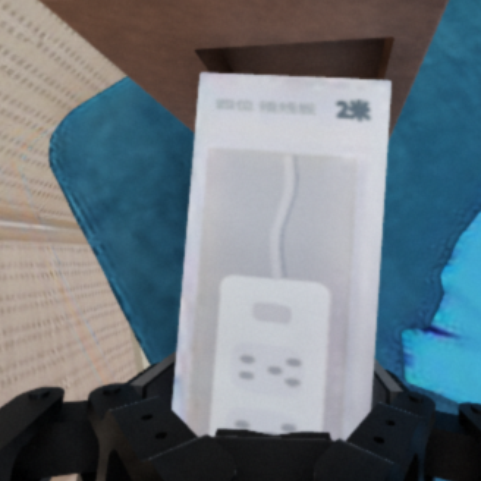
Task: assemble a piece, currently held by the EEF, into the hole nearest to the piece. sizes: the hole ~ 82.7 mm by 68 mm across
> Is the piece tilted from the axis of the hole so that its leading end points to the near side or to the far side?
Near side
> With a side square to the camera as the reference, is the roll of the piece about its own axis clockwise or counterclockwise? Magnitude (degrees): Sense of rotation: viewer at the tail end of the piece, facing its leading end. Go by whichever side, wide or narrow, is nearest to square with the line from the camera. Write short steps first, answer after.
Across its leading end, its midline runs from (223, 102) to (375, 109)
Square to the camera, that would run from (221, 99) to (373, 112)
So it's rolled about 5° counterclockwise
Final answer: Counterclockwise, 5°
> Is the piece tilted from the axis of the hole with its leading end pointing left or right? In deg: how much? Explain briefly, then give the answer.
Leading end at (297, 106)
50 mm back along its center line: (290, 203)
If it were straight, that would be at (292, 202)
The difference has a component of 2.2 px left
At about 2.02 px/mm, that's 2.2 / 2.02 = 1.1 mm
Its tail end leans asin(1.1 / 50) = 1° that way, so its leading end points right
Final answer: Right, 1°
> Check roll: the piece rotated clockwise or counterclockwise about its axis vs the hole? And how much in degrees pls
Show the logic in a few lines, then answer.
Across its leading end, its midline runs from (223, 102) to (375, 109)
Matched to the hole, that would run from (225, 105) to (376, 107)
So it's rolled about 5° clockwise
Final answer: Clockwise, 5°
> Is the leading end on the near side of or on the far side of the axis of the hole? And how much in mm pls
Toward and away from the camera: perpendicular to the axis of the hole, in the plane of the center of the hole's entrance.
Near side, 1.0 mm
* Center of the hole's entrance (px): (299, 90)
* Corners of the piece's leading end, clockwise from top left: (198, 70), (392, 78), (364, 130), (238, 123)
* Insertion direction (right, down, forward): [0.05, -0.99, 0.14]
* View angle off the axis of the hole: 59°
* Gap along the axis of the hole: 9.5 mm
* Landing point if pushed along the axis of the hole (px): (298, 89)
